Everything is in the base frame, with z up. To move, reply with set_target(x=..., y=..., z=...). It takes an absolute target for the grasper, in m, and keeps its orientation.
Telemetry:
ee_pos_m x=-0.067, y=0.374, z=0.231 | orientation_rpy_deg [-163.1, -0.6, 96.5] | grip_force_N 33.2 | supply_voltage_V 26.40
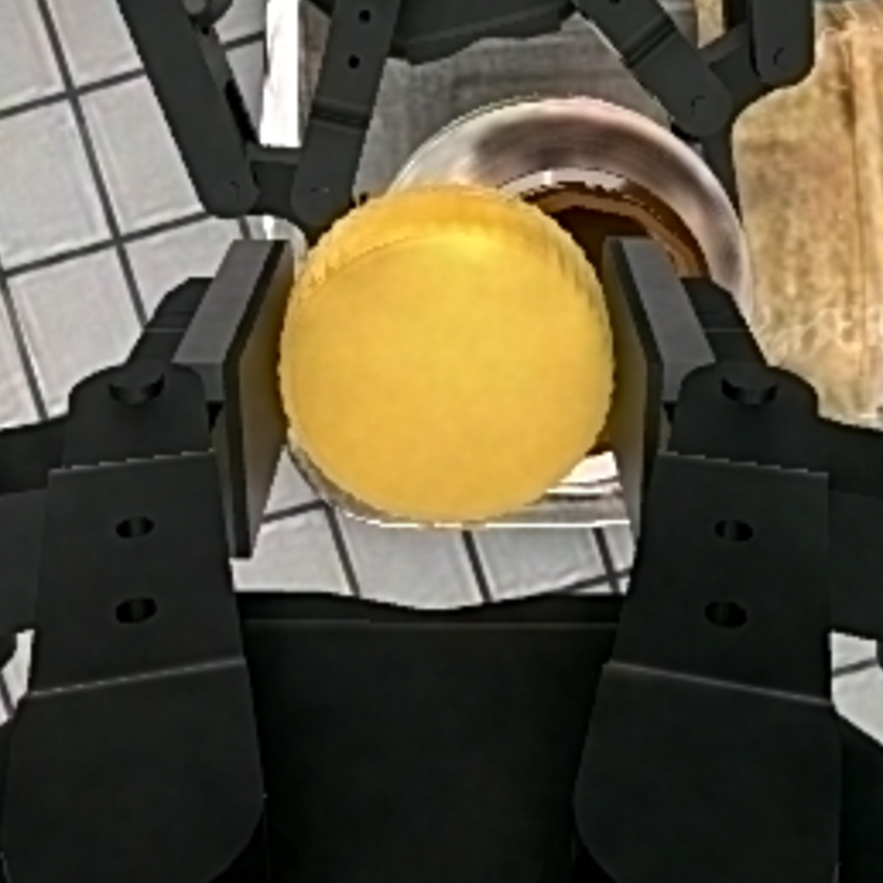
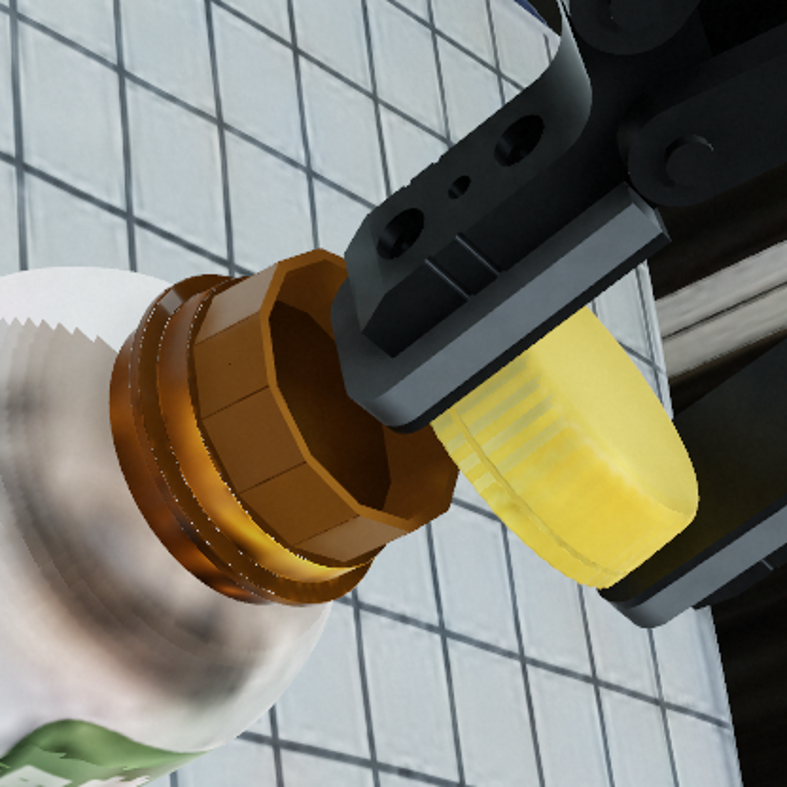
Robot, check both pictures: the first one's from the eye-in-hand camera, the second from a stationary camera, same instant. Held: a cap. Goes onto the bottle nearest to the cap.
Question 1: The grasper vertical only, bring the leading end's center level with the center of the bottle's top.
set_target(x=-0.067, y=0.374, z=0.224)
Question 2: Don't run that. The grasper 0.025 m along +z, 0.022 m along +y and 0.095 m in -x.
set_target(x=-0.162, y=0.396, z=0.256)
